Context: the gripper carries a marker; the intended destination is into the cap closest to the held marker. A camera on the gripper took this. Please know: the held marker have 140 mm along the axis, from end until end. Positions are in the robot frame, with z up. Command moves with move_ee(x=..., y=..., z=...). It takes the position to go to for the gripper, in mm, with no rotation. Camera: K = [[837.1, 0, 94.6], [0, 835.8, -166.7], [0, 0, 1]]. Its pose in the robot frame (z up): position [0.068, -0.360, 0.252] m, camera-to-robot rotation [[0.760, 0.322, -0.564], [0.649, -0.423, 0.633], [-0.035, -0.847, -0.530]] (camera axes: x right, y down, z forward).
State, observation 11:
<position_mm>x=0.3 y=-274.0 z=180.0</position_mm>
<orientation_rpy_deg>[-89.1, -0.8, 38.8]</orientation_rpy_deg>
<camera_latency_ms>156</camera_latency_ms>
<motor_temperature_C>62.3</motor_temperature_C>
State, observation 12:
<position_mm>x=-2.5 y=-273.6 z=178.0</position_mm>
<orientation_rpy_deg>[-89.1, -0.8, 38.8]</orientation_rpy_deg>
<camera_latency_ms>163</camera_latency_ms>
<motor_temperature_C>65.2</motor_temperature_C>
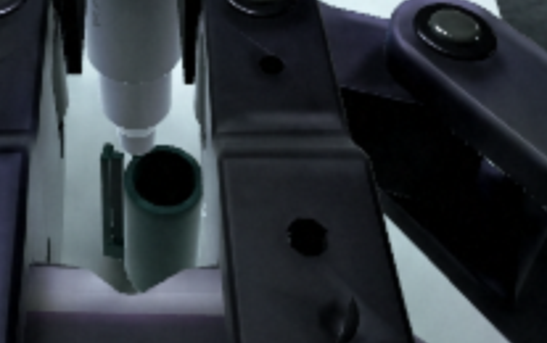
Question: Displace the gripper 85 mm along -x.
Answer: move_ee(x=-87.5, y=-273.6, z=178.0)
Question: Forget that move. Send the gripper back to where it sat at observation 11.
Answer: move_ee(x=0.3, y=-274.0, z=180.0)
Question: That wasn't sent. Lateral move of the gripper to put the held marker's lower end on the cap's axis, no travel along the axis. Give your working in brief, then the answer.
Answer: Now at x=-2.5 y=-273.6 z=178.0
Move by x=0.5 y=8.5 z=0.0
x: -2.5 + 0.5 = -2.0
y: -273.6 + 8.5 = -265.1
z: 178.0 + 0.0 = 178.0
=> move_ee(x=-2.0, y=-265.1, z=178.0)
